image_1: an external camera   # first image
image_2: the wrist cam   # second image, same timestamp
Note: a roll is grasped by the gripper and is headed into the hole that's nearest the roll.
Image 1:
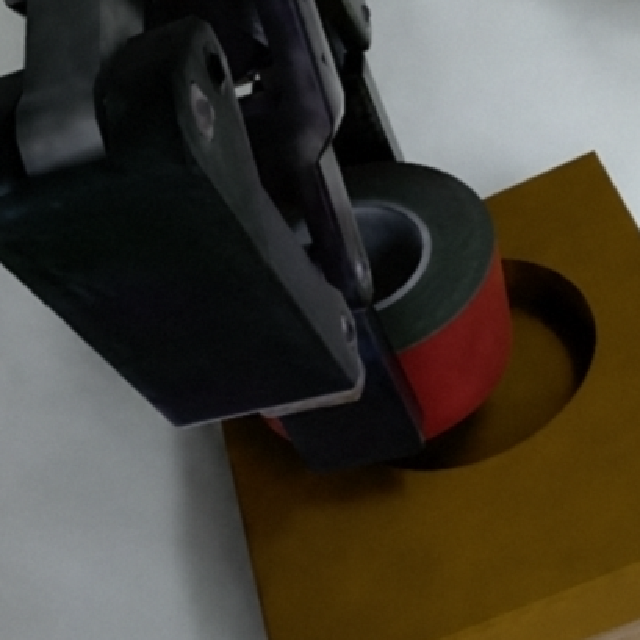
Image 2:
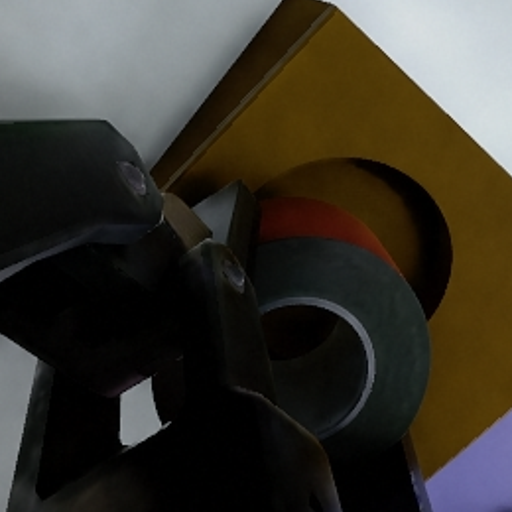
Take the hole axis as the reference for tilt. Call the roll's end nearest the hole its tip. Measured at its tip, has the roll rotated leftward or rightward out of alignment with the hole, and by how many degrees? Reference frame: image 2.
Leftward, 7°
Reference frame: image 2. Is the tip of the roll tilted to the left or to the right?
The tip is tilted to the left.
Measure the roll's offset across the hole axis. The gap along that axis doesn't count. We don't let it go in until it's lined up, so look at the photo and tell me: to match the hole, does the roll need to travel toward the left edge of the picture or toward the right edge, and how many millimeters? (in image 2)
Toward the right edge, 13.0 mm
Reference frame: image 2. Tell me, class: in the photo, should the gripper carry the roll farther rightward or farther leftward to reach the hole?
It should carry it farther rightward.
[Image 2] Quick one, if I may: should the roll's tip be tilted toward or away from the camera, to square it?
Toward
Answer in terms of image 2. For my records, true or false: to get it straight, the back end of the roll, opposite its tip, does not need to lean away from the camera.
False
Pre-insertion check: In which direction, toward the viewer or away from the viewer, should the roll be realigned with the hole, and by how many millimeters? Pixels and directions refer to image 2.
Toward the viewer, 5.9 mm
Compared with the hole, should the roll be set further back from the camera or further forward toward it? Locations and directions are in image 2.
Further forward
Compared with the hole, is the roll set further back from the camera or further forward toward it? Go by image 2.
Further back
